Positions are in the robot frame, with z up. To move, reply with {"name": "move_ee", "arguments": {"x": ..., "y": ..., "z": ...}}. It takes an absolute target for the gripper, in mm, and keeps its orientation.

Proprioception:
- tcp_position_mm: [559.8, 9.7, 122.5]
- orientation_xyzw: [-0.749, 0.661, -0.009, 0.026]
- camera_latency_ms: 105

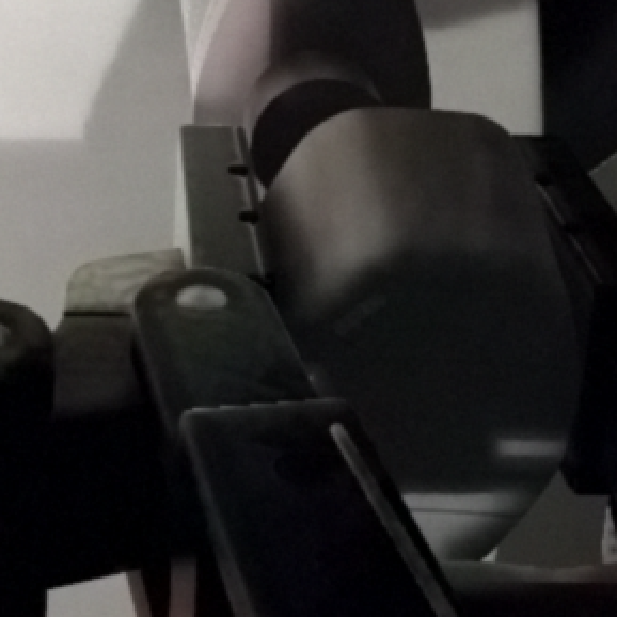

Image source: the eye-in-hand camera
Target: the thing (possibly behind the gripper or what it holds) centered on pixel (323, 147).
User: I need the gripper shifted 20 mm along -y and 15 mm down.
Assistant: {"name": "move_ee", "arguments": {"x": 559.8, "y": -10.3, "z": 107.5}}
